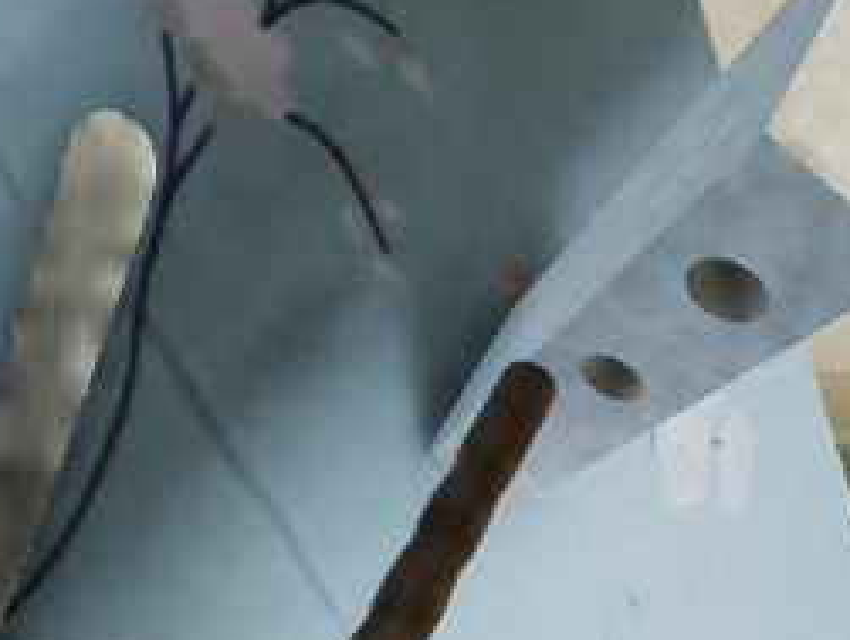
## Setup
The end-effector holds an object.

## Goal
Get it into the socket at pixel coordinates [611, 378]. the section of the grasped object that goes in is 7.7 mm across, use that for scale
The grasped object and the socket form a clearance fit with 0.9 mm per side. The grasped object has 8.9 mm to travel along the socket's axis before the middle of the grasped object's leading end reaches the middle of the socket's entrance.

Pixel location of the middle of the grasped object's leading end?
[531, 380]
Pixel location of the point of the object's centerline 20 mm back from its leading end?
[469, 493]
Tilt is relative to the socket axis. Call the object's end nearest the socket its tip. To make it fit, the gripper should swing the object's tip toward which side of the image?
Right
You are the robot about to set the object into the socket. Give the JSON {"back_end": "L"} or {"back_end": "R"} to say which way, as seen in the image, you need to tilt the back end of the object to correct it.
{"back_end": "L"}
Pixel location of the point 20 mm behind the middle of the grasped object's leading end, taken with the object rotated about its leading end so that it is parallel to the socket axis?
[457, 508]
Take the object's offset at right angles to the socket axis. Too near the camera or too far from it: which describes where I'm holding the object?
Too near the camera.
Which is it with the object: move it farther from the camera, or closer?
Move it farther from the camera, 4.8 mm.
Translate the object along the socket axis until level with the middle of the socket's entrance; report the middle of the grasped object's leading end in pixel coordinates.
[562, 327]
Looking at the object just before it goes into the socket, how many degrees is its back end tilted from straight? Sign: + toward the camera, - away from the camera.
+13°
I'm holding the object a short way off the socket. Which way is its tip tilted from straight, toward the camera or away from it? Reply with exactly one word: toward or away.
away
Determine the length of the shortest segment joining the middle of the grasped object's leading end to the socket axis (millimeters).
10.2
